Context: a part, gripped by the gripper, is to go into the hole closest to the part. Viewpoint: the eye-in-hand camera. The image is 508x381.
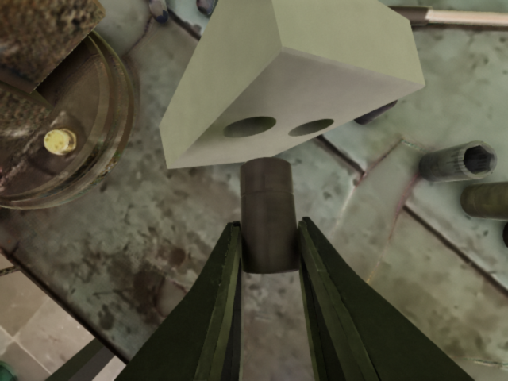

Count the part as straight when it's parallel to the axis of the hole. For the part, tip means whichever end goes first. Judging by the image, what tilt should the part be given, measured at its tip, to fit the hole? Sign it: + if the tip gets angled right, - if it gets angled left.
-8.5°
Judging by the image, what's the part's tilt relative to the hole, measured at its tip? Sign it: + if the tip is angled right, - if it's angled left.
8.5°
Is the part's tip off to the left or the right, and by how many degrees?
The right, 8.5°
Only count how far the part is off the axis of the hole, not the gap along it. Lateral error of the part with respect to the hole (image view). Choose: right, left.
Right
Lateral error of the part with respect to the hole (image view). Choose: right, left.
Right
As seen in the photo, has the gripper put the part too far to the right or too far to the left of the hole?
It has put it too far to the right.
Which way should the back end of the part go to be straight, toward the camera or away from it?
Away from the camera, by 12.6°.
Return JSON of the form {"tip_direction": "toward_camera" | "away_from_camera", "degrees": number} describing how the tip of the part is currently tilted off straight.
{"tip_direction": "away_from_camera", "degrees": 12.6}
